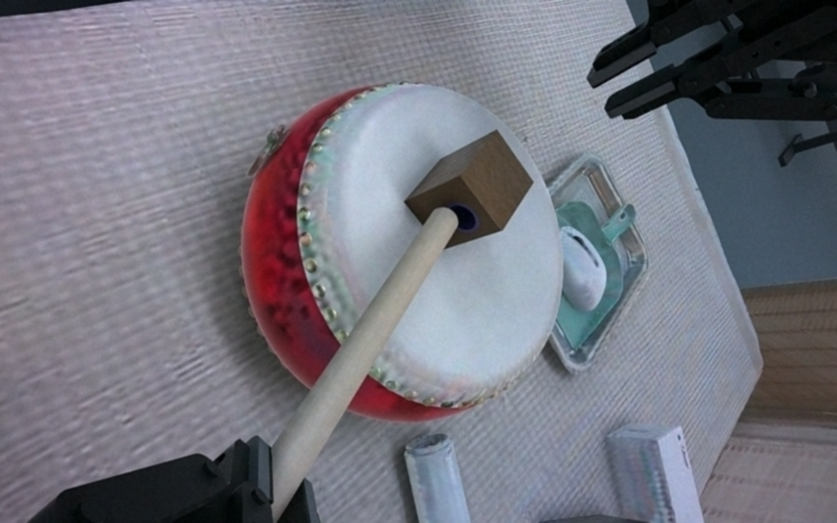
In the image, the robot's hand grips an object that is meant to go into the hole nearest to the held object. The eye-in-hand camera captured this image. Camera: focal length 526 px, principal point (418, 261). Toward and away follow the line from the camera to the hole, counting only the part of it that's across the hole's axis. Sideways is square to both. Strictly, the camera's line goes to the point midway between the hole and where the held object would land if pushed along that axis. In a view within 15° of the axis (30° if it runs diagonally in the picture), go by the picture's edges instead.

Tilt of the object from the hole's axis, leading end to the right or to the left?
left

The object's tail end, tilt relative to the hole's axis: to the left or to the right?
right

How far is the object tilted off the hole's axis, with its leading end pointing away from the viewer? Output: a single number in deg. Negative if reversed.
7

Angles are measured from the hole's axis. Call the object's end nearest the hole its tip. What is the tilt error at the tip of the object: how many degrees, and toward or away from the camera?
7° away from the camera
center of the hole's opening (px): (461, 217)
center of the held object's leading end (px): (446, 217)
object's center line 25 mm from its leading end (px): (428, 245)
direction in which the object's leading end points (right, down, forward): [0.41, -0.63, 0.66]
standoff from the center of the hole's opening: 5.1 mm
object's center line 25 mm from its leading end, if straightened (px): (423, 246)
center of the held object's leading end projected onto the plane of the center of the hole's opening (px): (450, 212)
